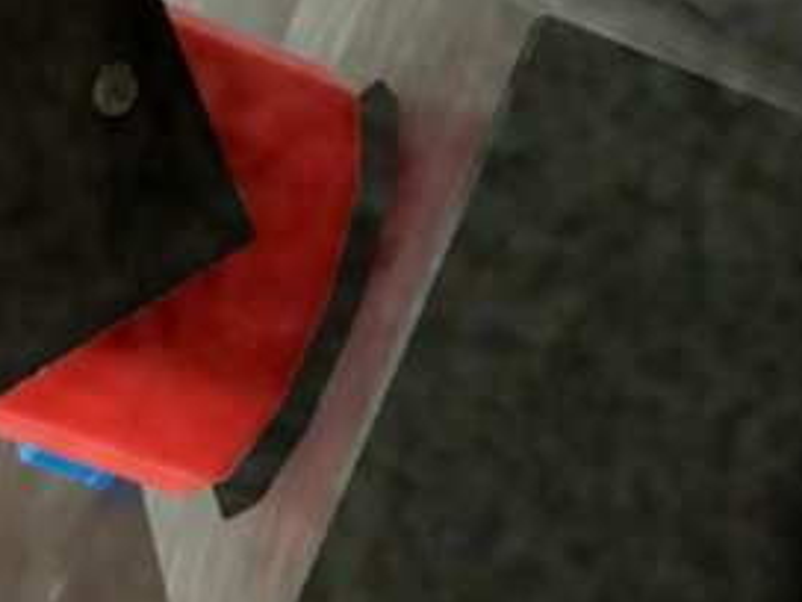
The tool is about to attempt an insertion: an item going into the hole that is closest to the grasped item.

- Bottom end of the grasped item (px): (266, 284)
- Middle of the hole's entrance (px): (302, 297)
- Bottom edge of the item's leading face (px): (189, 499)
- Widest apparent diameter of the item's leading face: 453 px
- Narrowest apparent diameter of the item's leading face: 129 px
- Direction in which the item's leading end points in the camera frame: [0.89, 0.34, 0.31]
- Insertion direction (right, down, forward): [0.91, 0.35, 0.24]
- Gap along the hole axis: 3.1 mm
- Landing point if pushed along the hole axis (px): (302, 297)
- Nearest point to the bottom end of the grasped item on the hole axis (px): (266, 284)

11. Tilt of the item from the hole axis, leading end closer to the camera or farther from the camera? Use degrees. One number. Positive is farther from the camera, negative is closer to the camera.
4

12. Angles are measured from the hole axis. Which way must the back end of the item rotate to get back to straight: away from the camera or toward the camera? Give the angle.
Away from the camera, 4°

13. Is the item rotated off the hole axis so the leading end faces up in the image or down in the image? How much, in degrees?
0°

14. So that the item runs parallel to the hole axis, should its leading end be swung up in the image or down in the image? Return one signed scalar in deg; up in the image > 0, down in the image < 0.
0
